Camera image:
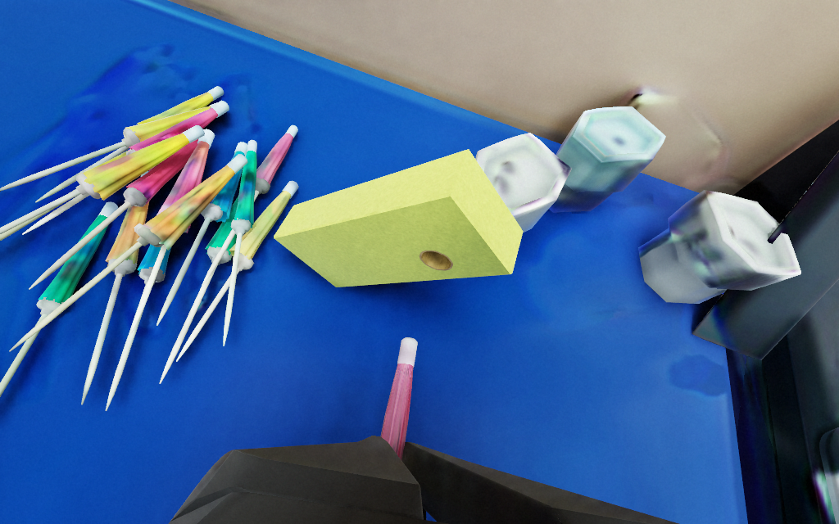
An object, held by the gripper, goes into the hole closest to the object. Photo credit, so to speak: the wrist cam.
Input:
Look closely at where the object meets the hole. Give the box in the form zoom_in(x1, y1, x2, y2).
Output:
zoom_in(280, 190, 550, 460)
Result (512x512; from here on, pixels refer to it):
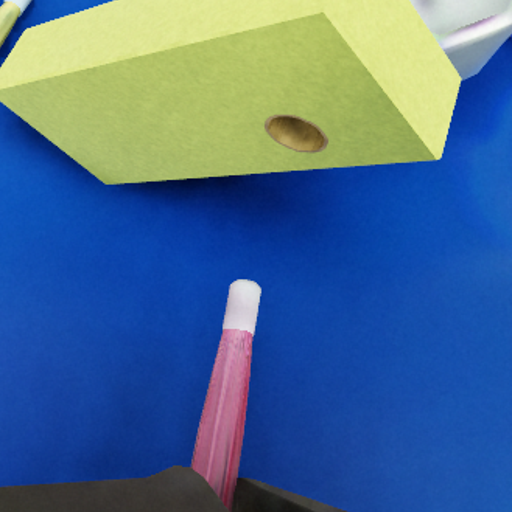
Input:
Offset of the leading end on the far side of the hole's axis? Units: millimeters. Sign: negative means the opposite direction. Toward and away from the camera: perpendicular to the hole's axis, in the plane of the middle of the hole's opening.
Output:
0
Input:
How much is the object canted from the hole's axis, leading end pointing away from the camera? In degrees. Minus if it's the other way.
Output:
-1.9
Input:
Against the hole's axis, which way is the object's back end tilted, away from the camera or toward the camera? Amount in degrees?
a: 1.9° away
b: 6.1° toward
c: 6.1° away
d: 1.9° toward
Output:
a
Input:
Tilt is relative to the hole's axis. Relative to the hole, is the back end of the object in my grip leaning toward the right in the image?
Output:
Yes
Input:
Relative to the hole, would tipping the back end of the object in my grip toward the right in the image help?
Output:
No
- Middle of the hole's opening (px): (296, 134)
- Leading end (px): (246, 281)
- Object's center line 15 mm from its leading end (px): (230, 376)
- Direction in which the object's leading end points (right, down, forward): [0.16, -0.87, 0.46]
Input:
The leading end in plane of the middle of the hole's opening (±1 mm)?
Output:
No
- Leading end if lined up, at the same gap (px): (241, 280)
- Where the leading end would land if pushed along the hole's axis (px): (301, 135)
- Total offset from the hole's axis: 1 mm
